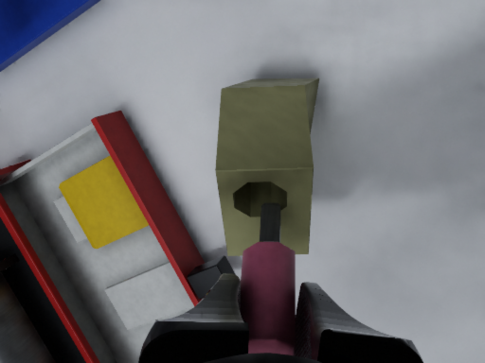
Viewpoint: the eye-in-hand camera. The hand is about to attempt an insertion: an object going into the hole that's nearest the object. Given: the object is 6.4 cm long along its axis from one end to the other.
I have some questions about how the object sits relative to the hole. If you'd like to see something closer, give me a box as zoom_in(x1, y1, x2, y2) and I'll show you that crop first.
zoom_in(180, 143, 400, 363)
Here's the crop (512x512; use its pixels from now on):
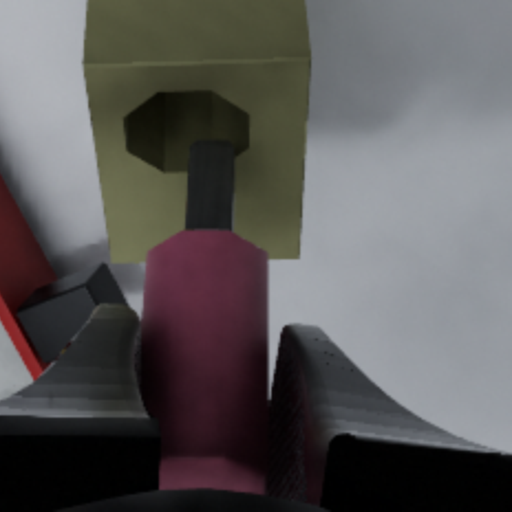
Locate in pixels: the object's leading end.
(213, 149)
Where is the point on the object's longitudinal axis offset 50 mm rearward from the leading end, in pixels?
(202, 401)
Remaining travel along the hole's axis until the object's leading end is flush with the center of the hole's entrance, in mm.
0 mm
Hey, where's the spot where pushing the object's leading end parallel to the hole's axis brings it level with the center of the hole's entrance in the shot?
(213, 148)
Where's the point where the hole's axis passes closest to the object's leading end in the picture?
(187, 134)
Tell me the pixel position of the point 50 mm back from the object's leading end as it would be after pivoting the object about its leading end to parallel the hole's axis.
(220, 399)
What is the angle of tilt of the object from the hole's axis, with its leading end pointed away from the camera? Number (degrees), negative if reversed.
-1
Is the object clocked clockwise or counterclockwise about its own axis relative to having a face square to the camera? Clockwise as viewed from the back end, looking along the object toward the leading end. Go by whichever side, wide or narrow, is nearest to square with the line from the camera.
Counterclockwise
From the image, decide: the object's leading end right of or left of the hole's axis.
Right
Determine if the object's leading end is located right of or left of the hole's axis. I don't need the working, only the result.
Right
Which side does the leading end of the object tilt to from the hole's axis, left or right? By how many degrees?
Right, 3°
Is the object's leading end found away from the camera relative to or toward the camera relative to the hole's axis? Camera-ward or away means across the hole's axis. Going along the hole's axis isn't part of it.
Away
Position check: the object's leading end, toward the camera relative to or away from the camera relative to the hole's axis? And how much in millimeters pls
Away, 4 mm
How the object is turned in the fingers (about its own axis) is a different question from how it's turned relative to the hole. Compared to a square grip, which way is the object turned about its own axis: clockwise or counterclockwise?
Counterclockwise
